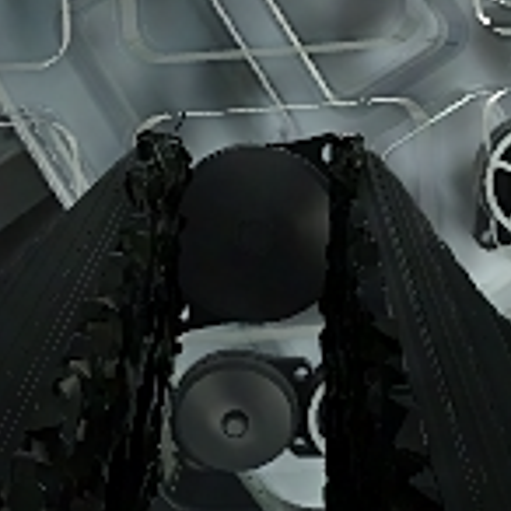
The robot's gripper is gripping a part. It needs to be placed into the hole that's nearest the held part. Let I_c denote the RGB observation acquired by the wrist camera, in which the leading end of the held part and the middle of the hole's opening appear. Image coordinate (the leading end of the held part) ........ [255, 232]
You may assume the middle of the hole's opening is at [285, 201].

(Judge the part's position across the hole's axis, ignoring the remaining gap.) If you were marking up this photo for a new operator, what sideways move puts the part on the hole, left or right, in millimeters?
Right, 4 mm
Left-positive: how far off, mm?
4 mm
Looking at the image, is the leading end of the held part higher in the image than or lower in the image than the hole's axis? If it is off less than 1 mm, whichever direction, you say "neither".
Higher
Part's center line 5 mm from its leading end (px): [255, 235]
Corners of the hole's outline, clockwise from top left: [125, 115], [431, 93], [443, 279], [141, 302]
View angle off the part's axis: 3°
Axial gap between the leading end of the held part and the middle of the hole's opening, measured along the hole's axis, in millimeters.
Hard to tell from nearly end-on: probably 27 to 41 mm. A look from the side would help.
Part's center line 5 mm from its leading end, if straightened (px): [255, 242]
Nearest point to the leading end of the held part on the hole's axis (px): [291, 251]
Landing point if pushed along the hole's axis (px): [257, 186]
